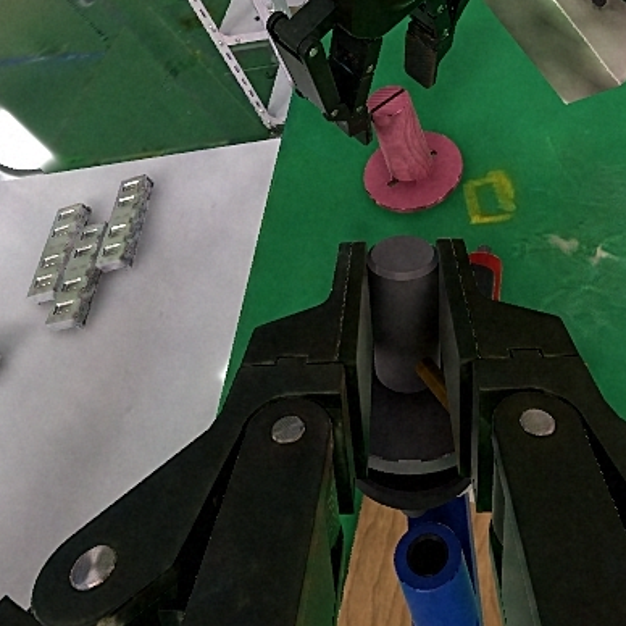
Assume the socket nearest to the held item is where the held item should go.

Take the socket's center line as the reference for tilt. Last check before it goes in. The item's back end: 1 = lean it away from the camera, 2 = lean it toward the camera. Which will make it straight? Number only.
1

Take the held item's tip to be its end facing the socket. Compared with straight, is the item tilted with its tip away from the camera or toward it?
It's tilted with its tip away from the camera.

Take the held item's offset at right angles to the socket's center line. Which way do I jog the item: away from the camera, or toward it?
toward

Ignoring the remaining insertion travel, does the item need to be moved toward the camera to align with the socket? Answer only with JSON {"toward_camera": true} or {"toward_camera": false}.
{"toward_camera": true}

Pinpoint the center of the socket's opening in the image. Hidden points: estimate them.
(427, 554)

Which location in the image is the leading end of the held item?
(413, 503)

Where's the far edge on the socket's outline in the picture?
(422, 537)

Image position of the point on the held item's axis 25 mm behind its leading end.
(410, 439)

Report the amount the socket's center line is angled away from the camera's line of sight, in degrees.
35

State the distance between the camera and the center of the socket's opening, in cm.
16.1 cm

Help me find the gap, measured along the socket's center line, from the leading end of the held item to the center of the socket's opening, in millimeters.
5.4

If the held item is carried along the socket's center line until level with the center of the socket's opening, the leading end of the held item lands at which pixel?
(418, 518)
